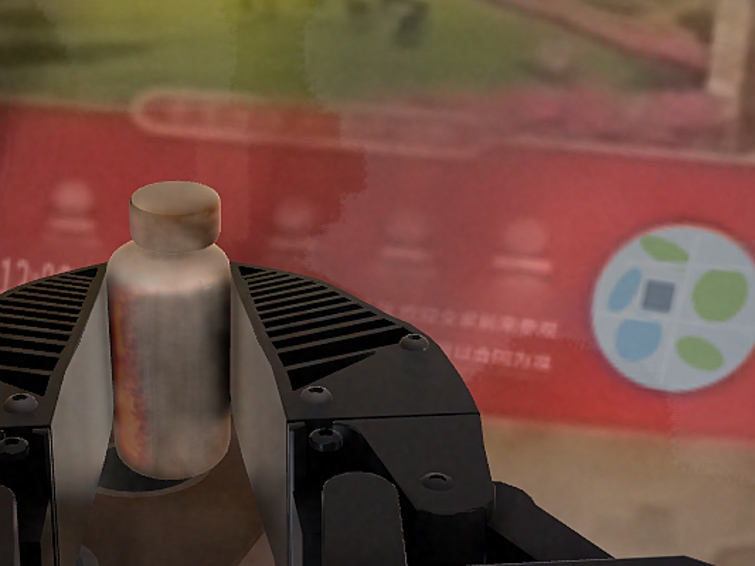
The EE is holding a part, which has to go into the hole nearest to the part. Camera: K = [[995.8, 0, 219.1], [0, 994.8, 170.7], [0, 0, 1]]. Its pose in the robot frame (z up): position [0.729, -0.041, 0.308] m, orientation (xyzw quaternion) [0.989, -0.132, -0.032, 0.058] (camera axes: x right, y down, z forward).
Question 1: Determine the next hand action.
Swing the part's back end 14 deg farther from the camera, pivoting on its leading end. Shift the part 6 mm left and 5 mm farther from the camera. Then guide it straight in.

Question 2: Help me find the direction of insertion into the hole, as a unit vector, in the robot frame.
[-0.25, -0.97, 0.00]

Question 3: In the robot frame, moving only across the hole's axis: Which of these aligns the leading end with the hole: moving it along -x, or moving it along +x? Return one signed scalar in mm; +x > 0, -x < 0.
-6

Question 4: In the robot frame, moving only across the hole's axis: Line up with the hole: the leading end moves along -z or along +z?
-z

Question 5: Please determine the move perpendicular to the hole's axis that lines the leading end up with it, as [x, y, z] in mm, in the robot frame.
[-6.1, 1.6, -4.5]

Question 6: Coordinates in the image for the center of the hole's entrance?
(141, 465)

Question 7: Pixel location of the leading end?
(172, 447)

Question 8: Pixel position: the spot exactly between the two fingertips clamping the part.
(170, 337)

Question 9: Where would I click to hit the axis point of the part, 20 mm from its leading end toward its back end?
(170, 350)

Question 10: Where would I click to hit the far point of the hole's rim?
(141, 442)

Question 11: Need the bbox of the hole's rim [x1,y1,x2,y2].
[82, 442, 200, 491]

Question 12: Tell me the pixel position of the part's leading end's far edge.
(171, 413)

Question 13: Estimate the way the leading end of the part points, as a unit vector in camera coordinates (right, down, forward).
[0.00, 0.93, 0.37]

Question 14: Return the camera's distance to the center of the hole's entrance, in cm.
19.3 cm

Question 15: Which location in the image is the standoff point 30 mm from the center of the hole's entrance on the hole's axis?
(138, 307)

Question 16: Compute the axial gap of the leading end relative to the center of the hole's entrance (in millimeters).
6

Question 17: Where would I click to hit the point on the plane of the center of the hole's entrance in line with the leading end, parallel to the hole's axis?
(173, 476)

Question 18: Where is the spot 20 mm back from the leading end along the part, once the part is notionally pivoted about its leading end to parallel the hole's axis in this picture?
(170, 339)

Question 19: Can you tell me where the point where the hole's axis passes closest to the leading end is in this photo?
(140, 437)
